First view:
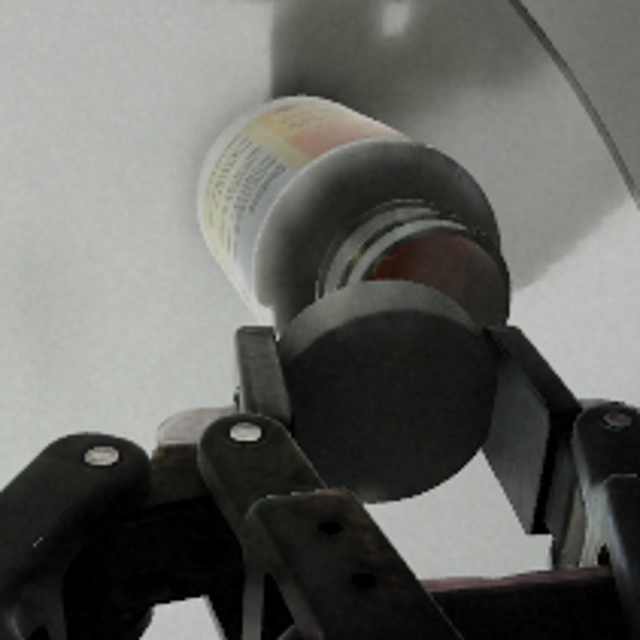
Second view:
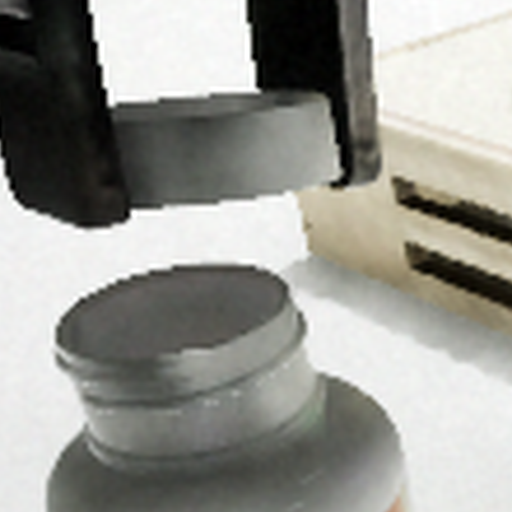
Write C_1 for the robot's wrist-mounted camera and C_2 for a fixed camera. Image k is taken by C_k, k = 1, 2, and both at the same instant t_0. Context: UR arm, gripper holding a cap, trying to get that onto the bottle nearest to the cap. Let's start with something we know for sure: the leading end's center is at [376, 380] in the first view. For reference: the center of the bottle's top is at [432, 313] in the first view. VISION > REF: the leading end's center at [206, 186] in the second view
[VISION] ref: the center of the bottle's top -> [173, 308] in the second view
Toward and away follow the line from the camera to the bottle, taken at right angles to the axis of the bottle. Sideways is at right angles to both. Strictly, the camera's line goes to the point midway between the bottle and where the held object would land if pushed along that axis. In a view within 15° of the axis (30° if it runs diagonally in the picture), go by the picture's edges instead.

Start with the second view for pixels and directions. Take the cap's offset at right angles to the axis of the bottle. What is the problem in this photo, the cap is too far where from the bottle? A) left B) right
B
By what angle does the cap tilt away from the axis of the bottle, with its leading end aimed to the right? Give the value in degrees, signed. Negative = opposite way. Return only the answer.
-5
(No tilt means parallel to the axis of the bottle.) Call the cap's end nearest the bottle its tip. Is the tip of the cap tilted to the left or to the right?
The tip is tilted to the left.
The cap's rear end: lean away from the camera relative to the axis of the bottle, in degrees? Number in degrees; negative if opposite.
10
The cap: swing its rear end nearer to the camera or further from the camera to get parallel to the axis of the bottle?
Nearer
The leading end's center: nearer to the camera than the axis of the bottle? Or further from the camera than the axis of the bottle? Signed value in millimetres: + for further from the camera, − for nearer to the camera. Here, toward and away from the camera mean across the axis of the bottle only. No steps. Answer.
13.7
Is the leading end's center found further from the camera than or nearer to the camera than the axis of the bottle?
Further
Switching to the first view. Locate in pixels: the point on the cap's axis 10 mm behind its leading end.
[387, 410]
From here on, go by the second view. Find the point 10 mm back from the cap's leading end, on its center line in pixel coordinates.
[190, 113]
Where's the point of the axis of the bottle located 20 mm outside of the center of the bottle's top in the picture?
[127, 170]
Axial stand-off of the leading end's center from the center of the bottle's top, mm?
11.7 mm
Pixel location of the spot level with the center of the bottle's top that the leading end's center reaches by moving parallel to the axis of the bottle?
[229, 261]
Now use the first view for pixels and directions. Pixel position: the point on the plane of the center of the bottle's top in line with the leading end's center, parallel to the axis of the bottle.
[355, 355]
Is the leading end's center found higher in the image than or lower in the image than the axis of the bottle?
Lower
